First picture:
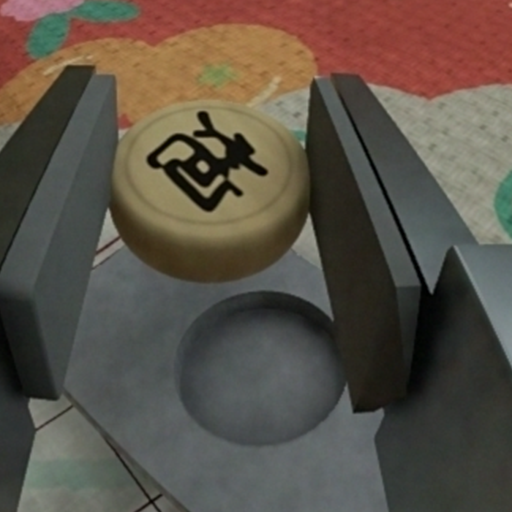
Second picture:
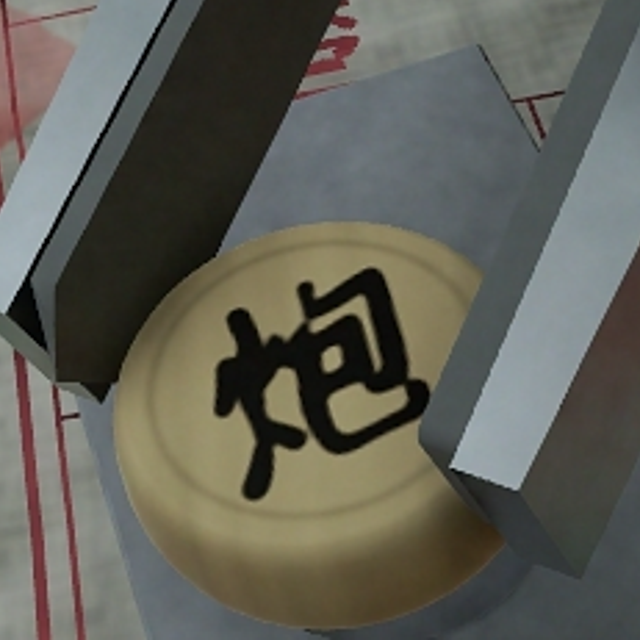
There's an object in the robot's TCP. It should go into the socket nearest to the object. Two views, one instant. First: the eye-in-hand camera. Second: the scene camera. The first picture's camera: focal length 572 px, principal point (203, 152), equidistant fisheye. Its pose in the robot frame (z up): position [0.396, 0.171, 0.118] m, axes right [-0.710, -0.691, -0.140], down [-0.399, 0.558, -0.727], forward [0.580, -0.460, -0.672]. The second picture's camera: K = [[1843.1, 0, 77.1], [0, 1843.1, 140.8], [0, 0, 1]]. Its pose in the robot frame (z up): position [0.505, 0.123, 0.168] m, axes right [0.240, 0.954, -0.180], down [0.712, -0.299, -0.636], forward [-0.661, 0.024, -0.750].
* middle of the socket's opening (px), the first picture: (260, 363)
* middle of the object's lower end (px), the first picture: (208, 212)
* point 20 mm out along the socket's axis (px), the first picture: (251, 301)
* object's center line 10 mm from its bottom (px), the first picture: (209, 164)
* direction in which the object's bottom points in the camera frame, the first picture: [-0.01, 0.72, 0.69]
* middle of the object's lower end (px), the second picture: (343, 464)
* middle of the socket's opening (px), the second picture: (374, 478)
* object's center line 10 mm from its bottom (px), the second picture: (313, 378)
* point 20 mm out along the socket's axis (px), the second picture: (359, 347)
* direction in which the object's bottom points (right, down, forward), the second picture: [0.29, 0.68, 0.67]
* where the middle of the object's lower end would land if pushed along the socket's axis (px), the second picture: (366, 627)
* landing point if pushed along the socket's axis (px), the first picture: (227, 304)
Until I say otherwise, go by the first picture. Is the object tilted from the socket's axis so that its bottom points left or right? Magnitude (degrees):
8° left
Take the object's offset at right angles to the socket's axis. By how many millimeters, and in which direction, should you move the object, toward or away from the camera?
12.9 mm toward the camera
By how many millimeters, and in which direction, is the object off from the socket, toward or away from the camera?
12.9 mm away from the camera
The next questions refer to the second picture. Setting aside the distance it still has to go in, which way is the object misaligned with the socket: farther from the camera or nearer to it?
Nearer
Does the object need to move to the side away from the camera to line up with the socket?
Yes
